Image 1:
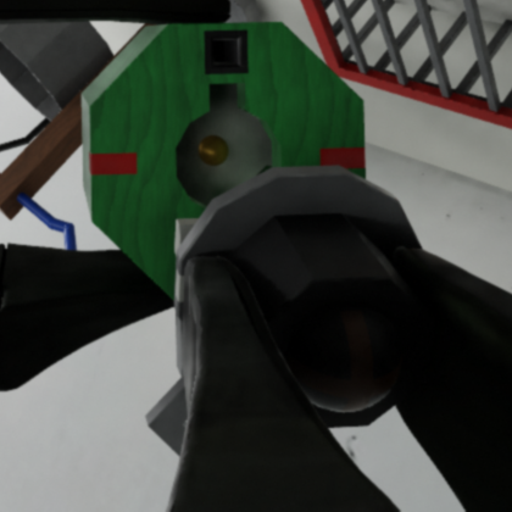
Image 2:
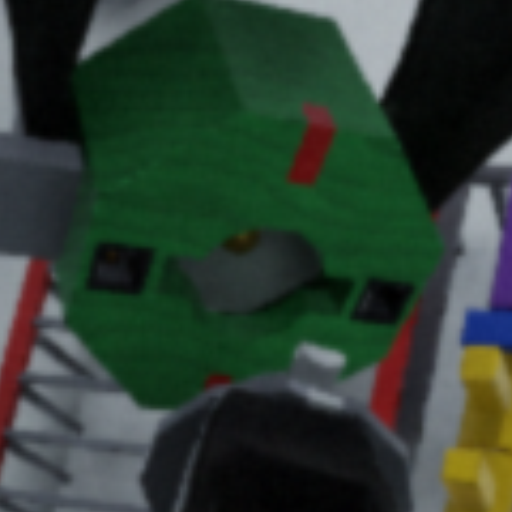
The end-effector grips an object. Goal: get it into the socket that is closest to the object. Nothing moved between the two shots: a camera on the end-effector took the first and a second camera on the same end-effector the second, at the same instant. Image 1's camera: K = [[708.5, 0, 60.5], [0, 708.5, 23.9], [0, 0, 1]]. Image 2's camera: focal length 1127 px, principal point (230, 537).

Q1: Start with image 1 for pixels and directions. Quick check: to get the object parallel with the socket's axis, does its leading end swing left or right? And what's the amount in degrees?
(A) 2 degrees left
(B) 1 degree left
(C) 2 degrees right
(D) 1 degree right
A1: C
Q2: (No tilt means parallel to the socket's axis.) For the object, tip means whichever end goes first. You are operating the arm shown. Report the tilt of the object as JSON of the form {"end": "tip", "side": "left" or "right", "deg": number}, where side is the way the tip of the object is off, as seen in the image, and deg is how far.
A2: {"end": "tip", "side": "left", "deg": 2}
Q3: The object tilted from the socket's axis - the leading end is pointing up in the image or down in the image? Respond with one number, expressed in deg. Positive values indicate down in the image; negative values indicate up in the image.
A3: -18
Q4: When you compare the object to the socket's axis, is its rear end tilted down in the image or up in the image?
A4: down
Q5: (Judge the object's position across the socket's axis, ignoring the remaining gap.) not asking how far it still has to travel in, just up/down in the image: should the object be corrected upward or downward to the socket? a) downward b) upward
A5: b
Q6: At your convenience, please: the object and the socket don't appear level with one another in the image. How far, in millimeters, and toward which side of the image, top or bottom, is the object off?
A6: Toward the bottom, 6 mm
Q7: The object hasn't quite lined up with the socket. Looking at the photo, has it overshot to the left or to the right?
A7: It has overshot to the left.
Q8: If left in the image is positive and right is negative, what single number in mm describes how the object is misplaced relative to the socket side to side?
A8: +3 mm
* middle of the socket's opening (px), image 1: (228, 161)
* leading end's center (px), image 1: (267, 228)
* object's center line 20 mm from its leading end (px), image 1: (309, 300)
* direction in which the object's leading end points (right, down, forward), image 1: [-0.05, -0.29, 0.95]
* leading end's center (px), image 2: (283, 423)
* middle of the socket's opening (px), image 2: (256, 285)
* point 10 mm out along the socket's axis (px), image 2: (269, 322)
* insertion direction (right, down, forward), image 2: [-0.21, -0.78, 0.59]
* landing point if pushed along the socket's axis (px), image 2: (232, 270)
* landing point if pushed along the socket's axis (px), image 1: (217, 185)
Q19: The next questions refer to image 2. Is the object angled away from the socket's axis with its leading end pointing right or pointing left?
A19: right
